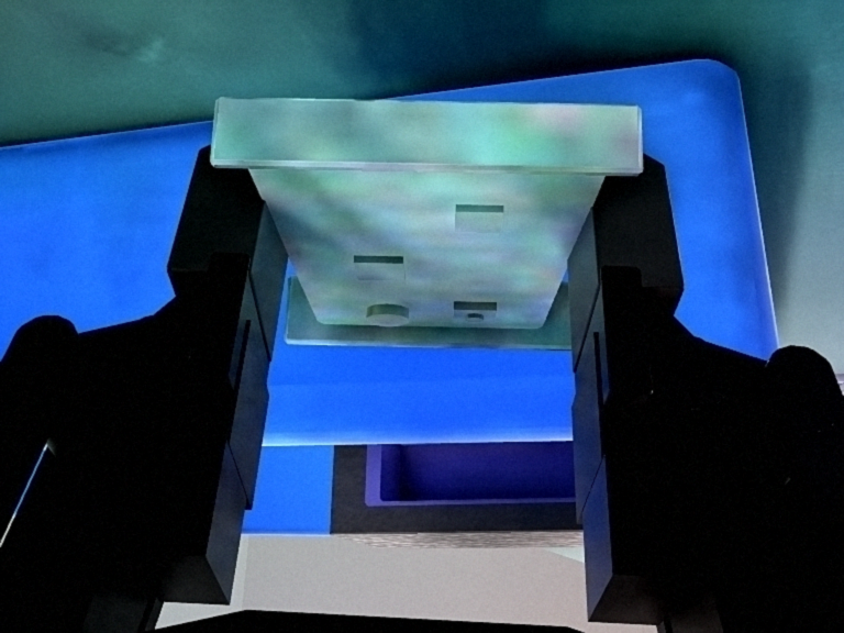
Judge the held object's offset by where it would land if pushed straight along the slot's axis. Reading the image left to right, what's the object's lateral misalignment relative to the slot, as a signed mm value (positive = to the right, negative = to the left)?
-2 mm
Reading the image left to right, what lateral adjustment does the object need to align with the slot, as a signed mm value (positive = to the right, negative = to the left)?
+2 mm
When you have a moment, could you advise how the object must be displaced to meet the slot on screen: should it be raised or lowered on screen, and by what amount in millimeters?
Lowered, 17 mm
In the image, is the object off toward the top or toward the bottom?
Top
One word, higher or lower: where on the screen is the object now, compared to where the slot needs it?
higher
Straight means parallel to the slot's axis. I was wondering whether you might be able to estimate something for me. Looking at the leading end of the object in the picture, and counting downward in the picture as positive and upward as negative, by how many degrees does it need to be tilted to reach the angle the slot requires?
+4°
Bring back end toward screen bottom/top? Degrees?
Toward screen top, 4°
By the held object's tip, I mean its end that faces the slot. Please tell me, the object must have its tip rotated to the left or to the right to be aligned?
To the right.
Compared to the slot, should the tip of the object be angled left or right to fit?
Right.
